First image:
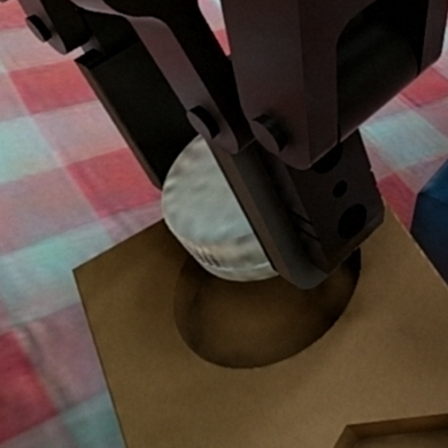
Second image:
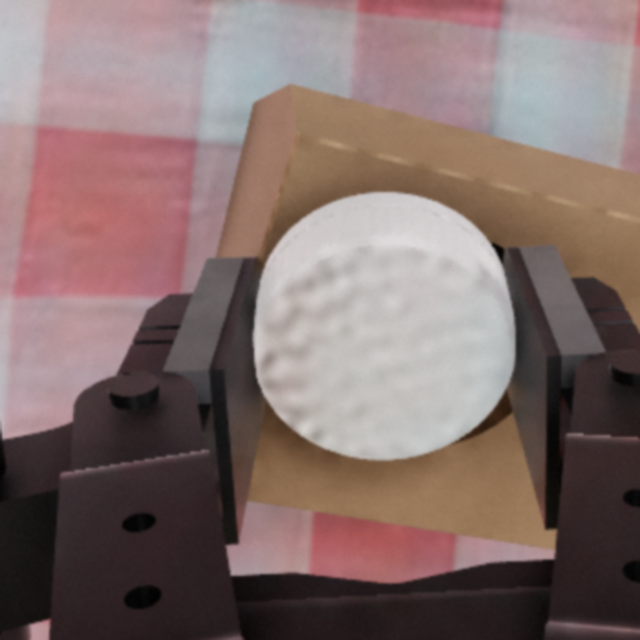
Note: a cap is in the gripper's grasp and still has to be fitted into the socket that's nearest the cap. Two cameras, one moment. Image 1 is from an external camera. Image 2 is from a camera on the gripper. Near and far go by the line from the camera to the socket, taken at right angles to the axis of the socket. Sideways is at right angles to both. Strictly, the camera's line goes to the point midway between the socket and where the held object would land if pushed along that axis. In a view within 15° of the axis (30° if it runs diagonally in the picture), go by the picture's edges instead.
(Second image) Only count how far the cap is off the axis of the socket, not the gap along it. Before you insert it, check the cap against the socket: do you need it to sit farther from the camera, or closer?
Farther
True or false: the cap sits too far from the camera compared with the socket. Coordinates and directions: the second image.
False
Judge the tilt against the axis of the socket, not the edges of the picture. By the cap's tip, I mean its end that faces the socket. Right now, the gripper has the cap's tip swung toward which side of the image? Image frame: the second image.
Right
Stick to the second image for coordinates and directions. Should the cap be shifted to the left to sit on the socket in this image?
No
